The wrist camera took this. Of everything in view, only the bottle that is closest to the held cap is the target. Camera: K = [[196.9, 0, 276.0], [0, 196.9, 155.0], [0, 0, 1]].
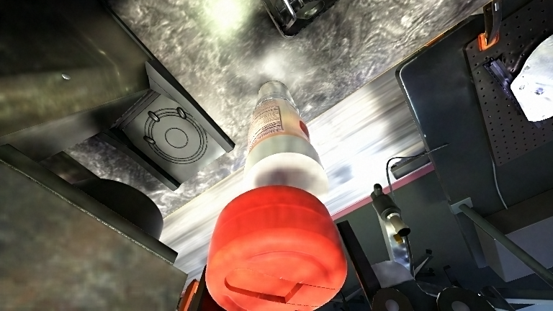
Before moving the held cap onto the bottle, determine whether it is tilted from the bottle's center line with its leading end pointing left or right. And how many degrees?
left, 1°
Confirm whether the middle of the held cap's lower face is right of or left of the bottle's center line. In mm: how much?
left, 10 mm
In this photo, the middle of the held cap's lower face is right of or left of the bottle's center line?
left
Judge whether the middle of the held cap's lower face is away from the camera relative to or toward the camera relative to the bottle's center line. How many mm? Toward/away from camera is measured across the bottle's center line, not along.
away, 6 mm
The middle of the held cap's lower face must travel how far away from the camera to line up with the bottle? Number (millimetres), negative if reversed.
-6
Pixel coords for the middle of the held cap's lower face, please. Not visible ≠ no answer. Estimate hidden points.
(274, 232)
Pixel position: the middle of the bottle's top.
(285, 192)
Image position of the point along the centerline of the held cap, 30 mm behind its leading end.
(276, 282)
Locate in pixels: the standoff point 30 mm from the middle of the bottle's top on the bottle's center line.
(289, 223)
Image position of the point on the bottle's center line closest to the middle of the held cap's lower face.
(289, 224)
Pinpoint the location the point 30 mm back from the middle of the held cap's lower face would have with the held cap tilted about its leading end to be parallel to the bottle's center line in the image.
(275, 282)
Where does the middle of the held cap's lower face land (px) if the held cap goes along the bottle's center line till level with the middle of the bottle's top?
(273, 199)
